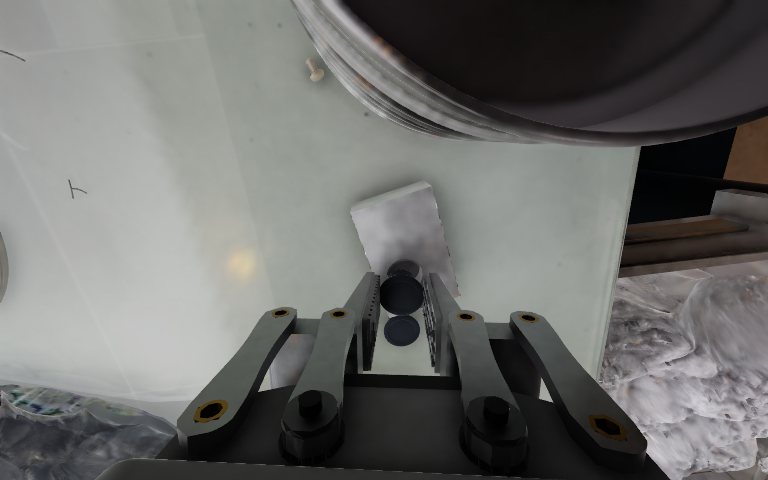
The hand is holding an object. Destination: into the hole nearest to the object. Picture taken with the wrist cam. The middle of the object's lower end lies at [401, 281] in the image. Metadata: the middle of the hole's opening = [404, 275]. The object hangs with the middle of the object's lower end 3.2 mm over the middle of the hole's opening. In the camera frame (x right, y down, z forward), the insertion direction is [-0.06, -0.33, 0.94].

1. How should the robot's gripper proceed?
Swing the object's tail end 7 degrees to the right, pivoting on its leading end. Shift the object 3 mm to the right. Then push it straight in.
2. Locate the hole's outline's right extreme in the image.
[422, 270]
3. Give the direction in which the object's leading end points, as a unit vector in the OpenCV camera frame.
[0.05, -0.36, 0.93]
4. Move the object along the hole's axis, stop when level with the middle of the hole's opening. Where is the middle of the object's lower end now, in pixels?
[400, 278]
